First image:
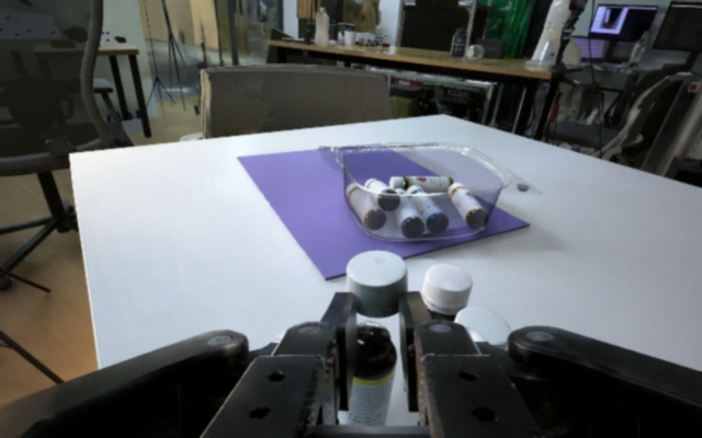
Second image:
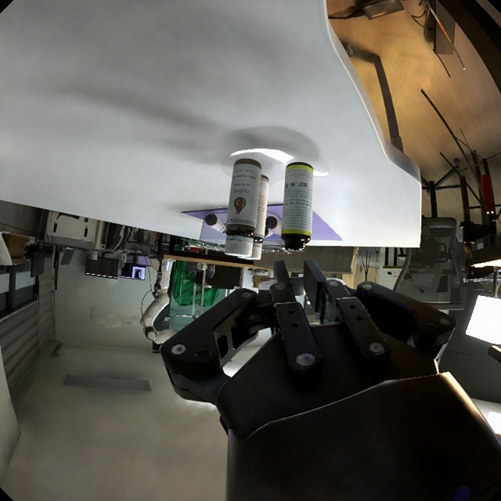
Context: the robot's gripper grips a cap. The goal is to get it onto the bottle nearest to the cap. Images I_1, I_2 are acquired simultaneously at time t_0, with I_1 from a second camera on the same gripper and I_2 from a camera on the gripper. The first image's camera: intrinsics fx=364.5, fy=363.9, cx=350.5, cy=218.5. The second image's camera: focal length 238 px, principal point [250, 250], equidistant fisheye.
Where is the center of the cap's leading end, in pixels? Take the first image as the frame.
[377, 297]
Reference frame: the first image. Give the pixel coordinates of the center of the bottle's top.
[370, 335]
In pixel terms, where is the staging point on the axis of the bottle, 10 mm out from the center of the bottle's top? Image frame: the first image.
[372, 316]
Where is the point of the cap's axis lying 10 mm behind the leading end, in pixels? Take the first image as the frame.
[376, 275]
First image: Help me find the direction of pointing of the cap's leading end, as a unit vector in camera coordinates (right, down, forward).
[0.06, 0.88, 0.48]
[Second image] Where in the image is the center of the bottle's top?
[294, 250]
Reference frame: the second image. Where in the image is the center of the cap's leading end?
[291, 277]
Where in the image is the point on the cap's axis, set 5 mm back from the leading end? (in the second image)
[291, 283]
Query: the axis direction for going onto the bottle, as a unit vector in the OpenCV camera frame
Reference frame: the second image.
[0.10, -0.99, 0.08]
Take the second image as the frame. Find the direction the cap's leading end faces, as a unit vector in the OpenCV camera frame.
[-0.02, -0.99, 0.10]
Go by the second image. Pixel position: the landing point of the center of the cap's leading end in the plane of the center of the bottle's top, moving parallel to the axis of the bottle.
[294, 249]
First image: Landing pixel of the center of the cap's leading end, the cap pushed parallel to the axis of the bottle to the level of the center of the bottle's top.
[372, 339]
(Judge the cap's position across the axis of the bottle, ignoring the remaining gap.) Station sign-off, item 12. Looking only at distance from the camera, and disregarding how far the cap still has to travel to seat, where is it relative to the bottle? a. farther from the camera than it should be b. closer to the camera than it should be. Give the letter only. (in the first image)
b
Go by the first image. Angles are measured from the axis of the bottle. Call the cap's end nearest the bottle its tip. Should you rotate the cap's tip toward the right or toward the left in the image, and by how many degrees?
Toward the left, 7°
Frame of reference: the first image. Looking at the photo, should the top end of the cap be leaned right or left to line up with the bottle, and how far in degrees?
Right, 7°
